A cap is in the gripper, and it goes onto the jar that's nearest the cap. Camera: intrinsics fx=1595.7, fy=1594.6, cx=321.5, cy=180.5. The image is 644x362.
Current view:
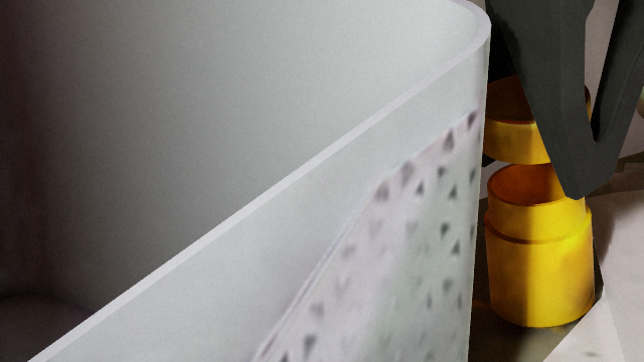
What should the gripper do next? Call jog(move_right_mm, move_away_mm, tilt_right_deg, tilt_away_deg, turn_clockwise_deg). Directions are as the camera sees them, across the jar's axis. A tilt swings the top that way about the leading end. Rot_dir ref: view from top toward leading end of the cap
jog(-0.6, 3.7, 1, 0, 0)
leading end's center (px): (534, 136)
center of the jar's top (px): (535, 182)
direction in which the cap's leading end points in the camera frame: [0.13, 0.87, 0.48]
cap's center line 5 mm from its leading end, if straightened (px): (533, 118)
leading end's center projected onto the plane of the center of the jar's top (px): (537, 189)
